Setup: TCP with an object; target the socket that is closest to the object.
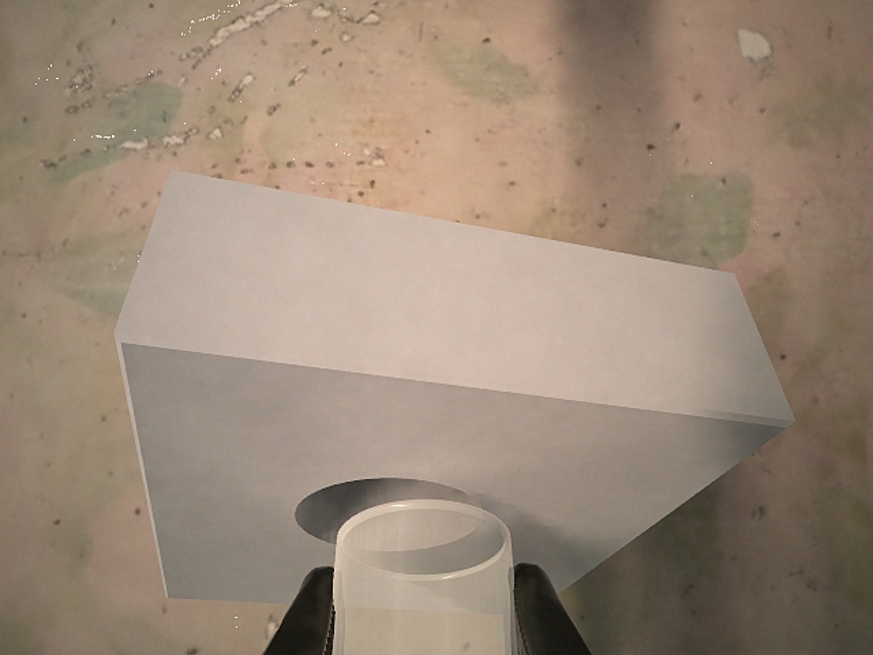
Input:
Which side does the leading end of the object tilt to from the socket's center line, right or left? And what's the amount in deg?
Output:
1° right
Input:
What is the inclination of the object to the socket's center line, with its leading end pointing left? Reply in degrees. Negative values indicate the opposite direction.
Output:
-1
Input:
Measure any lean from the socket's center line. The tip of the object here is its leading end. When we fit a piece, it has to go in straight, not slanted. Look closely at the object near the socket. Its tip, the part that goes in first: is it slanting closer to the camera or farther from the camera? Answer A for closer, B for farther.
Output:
B
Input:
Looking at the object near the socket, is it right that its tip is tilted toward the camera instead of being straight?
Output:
No
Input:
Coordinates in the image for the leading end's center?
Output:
(424, 541)
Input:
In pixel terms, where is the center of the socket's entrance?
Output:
(389, 518)
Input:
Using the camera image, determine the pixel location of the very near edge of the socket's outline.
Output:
(387, 477)
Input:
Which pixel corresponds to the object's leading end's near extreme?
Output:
(426, 498)
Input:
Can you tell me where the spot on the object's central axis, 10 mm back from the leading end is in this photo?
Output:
(424, 610)
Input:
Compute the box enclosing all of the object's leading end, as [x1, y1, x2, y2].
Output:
[337, 498, 510, 576]
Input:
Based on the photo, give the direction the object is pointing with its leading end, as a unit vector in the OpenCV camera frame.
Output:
[-0.01, -0.73, 0.69]
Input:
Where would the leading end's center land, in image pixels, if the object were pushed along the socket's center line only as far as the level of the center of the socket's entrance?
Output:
(423, 516)
